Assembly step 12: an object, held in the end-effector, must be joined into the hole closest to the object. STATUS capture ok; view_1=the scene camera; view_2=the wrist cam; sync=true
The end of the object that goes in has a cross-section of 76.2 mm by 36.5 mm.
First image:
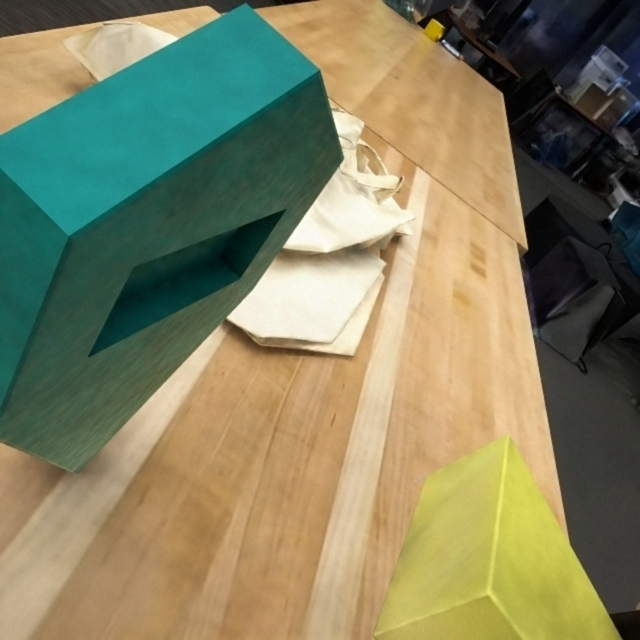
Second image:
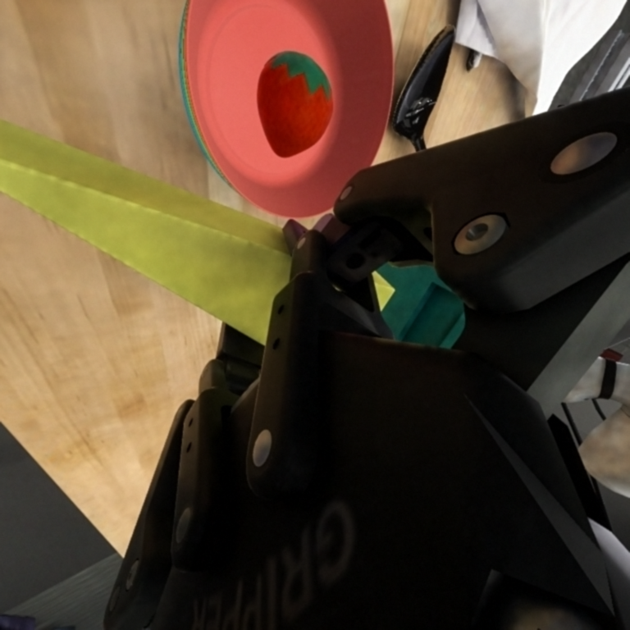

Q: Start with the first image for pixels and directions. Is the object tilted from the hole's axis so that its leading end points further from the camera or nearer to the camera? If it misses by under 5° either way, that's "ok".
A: Nearer
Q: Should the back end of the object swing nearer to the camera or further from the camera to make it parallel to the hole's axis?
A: Nearer
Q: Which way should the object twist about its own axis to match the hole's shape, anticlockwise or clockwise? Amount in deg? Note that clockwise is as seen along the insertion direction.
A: Anticlockwise, 7°
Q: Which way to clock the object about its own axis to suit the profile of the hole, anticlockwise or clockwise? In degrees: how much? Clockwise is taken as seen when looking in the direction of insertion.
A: Anticlockwise, 7°
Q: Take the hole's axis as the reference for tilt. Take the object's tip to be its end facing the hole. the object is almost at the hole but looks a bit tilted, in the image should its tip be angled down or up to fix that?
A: its tip should be angled down.
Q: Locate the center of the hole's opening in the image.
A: (198, 274)
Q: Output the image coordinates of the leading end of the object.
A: (449, 519)
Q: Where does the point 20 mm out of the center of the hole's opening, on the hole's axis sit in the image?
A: (242, 317)
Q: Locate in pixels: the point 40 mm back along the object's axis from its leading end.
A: (529, 621)
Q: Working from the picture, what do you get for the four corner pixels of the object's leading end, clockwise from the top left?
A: (425, 475), (508, 433), (488, 591), (370, 635)
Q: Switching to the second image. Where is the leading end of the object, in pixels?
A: (347, 323)
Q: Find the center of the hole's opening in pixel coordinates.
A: (425, 328)
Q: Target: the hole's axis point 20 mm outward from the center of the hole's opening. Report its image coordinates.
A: (415, 327)
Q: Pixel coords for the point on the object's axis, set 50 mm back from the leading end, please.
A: (274, 312)
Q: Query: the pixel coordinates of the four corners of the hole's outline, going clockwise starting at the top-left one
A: (432, 281), (470, 302), (419, 373), (390, 348)
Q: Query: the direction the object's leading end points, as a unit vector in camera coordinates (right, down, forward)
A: [0.85, 0.14, 0.51]
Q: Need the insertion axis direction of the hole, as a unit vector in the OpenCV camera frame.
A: [0.75, 0.06, 0.66]
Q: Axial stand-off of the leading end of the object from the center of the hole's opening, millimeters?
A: 109 mm
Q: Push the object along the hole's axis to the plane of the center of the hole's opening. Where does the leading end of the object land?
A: (425, 328)
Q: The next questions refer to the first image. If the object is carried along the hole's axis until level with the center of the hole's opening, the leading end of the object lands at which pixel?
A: (198, 275)
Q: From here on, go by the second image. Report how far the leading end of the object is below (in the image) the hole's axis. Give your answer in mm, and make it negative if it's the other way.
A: 0
